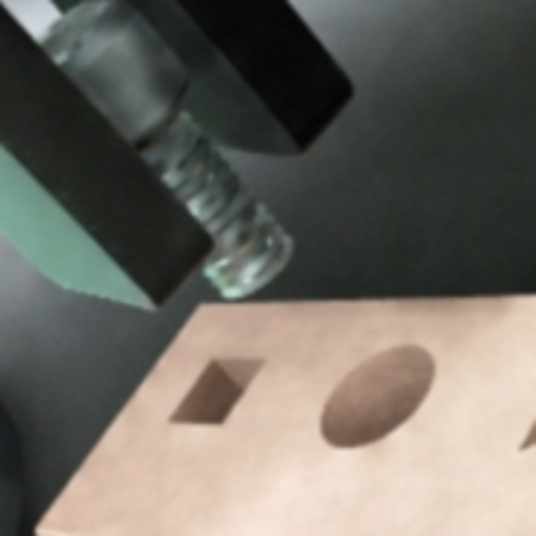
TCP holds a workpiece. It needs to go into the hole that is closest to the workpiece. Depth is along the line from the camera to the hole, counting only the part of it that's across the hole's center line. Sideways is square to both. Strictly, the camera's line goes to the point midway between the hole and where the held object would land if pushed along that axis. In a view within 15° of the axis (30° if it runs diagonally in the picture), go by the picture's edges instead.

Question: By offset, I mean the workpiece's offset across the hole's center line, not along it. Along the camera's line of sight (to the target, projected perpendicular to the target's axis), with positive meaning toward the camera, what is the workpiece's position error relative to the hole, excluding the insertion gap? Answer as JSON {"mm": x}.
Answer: {"mm": 2.9}

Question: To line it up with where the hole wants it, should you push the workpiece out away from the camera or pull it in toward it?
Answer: Push out

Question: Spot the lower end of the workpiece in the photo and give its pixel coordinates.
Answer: (256,266)

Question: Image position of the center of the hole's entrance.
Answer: (377,395)

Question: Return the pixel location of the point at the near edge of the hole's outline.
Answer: (401,424)

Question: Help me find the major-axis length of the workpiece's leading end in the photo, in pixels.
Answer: 89

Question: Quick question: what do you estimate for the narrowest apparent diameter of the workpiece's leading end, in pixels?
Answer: 37

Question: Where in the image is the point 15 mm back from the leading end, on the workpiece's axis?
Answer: (144,135)

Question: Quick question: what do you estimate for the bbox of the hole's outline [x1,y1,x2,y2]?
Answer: [319, 345, 435, 448]

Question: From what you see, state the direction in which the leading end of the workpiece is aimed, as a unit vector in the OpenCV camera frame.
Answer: [0.49, 0.65, 0.59]

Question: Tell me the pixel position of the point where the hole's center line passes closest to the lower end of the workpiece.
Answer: (254,248)

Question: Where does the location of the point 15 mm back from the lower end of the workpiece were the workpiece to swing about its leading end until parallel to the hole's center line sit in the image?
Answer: (146,135)

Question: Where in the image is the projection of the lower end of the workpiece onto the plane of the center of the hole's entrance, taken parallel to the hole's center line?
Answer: (380,413)
